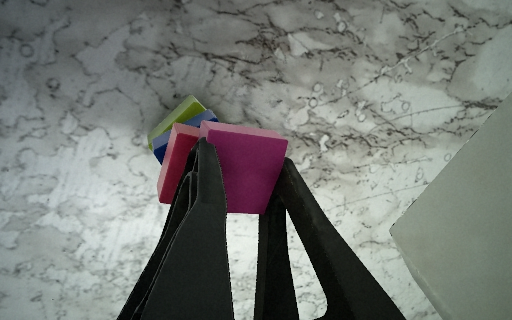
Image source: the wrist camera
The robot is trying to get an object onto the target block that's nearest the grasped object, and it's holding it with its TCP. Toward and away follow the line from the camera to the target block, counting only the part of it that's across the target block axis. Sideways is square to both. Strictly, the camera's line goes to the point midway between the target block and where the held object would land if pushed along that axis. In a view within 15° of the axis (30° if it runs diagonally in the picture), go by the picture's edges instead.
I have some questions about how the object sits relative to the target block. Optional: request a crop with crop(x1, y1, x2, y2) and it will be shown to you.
crop(90, 20, 370, 300)
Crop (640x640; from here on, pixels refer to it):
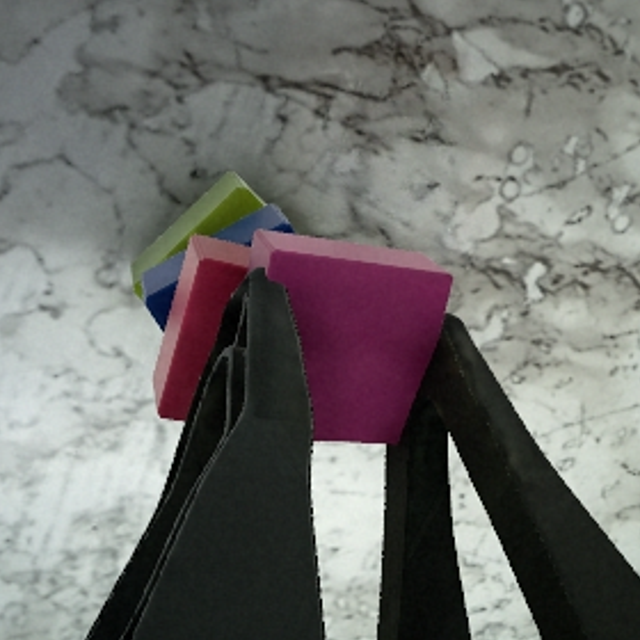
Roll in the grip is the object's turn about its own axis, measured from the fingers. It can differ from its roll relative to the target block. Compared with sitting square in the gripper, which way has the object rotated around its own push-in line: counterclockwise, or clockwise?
It has rotated counterclockwise, by 7 degrees.
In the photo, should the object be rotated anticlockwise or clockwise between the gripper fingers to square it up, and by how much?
It should be rotated 7° clockwise between the fingers.
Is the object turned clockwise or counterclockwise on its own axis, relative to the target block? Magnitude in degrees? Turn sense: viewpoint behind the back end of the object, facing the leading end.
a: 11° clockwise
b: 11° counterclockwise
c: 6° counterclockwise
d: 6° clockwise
c
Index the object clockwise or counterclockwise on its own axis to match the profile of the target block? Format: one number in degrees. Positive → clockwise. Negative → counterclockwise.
+6
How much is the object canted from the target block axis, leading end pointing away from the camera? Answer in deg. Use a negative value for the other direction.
+2
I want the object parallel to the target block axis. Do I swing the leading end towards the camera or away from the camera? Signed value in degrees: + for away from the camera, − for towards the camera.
-2
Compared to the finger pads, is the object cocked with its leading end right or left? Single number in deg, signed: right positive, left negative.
0
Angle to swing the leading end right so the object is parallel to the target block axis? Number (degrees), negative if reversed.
+2
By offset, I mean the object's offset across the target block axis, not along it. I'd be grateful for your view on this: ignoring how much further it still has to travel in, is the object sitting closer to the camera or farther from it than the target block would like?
closer
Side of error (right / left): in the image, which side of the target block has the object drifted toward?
Right
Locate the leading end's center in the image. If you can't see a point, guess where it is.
[324, 325]
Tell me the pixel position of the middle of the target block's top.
[266, 357]
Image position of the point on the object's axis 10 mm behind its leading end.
[340, 345]
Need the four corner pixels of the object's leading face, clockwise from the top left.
[253, 227], [422, 252], [386, 411], [223, 400]
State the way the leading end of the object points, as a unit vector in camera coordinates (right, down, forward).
[-0.32, -0.32, 0.89]
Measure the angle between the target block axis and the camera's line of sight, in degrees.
26°
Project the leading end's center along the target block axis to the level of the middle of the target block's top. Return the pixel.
[322, 322]
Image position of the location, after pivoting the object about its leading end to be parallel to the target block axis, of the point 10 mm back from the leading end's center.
[339, 348]
